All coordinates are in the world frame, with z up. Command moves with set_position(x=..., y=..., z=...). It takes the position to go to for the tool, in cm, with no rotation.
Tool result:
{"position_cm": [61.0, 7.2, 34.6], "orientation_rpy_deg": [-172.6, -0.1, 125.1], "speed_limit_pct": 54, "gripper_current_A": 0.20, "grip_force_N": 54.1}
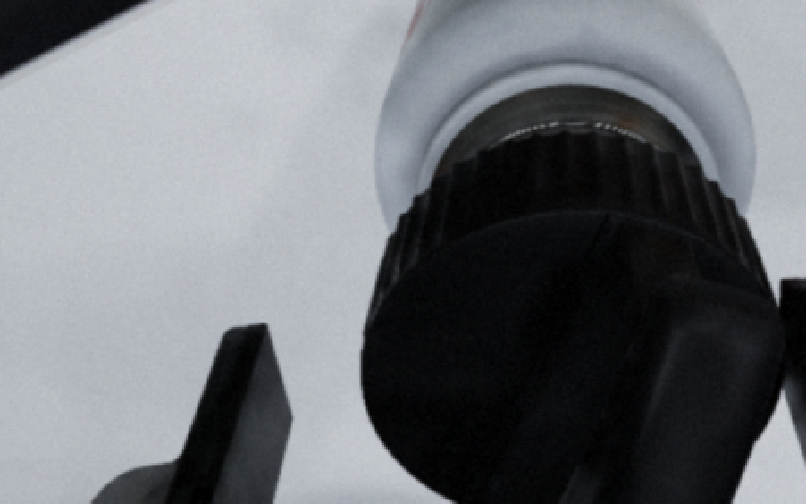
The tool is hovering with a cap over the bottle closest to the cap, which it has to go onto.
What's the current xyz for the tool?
[61.0, 7.2, 34.6]
